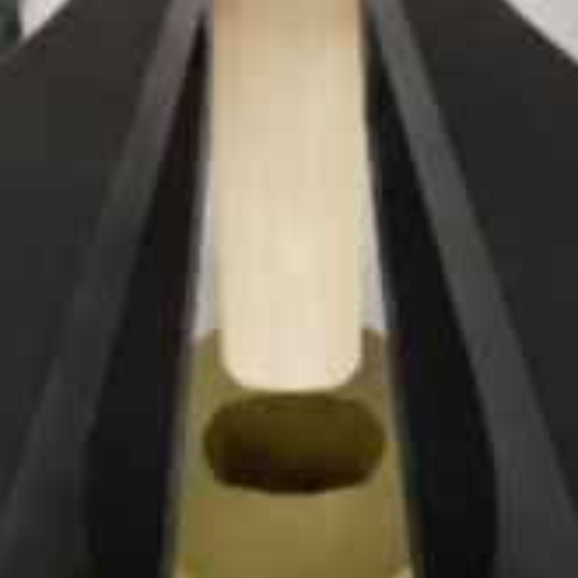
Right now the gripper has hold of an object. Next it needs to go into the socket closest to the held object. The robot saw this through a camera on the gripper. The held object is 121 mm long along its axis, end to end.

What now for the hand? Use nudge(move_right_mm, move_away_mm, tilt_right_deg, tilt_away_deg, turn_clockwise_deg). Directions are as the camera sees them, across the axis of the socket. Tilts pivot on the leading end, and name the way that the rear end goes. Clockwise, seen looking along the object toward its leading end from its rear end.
nudge(0.0, 1.5, 0, 0, 0)
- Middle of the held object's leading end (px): (291, 369)
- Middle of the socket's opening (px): (293, 441)
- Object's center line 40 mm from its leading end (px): (287, 48)
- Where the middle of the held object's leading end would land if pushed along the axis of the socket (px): (293, 454)
